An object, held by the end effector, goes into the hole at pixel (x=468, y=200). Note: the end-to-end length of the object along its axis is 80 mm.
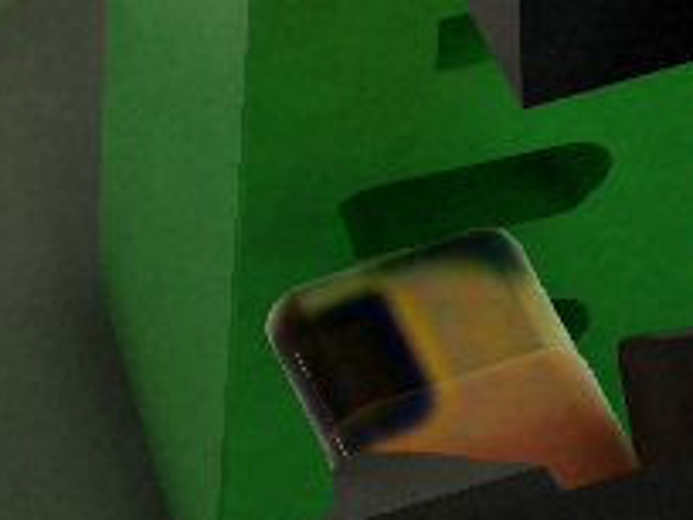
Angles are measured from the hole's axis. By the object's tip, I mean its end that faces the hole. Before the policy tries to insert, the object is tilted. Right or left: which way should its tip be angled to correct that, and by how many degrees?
Right, 8 degrees

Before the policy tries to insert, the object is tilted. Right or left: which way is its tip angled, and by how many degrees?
Left, 8 degrees

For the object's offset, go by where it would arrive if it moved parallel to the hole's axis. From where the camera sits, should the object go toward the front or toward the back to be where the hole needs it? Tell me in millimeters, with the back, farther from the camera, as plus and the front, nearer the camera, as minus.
+3.6 mm

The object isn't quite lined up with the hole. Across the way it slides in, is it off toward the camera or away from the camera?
toward

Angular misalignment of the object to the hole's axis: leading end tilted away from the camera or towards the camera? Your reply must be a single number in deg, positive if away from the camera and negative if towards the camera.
+9

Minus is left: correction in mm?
8.4 mm

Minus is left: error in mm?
-8.4 mm
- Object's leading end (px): [389, 286]
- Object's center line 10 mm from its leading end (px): [435, 374]
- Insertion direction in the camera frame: [-0.31, -0.83, 0.47]
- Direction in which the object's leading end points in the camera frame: [-0.41, -0.70, 0.59]
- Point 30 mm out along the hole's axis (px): [571, 509]
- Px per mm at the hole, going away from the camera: 5.7

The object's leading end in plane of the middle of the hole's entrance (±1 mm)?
No
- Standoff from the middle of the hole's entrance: 7.2 mm
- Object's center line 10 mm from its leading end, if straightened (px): [423, 390]
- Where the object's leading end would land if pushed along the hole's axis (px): [365, 213]
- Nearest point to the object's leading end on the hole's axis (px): [492, 273]
